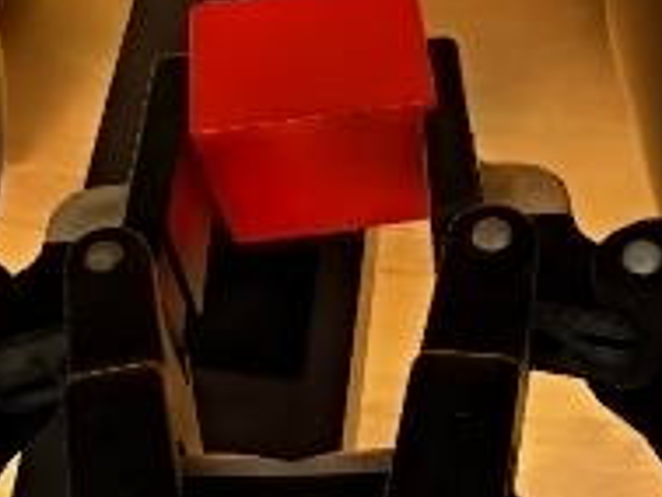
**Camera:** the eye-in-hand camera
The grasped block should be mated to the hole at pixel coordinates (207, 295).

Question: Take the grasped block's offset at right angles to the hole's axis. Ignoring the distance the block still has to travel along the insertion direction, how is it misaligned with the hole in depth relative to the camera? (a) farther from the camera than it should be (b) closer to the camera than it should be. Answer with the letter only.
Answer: a
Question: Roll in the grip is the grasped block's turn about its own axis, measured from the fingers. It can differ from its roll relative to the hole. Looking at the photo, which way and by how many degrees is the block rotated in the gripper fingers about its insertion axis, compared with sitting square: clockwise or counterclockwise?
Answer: counterclockwise, 4.2°
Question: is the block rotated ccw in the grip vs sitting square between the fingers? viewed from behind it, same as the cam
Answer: yes
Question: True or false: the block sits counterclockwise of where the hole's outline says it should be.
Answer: True.
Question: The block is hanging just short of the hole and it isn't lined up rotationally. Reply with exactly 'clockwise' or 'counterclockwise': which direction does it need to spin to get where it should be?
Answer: clockwise
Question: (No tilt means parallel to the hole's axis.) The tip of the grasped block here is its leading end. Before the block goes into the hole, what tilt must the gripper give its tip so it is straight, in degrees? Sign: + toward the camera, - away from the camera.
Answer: -5.0°
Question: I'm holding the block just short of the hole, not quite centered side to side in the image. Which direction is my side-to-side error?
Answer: Rightward.
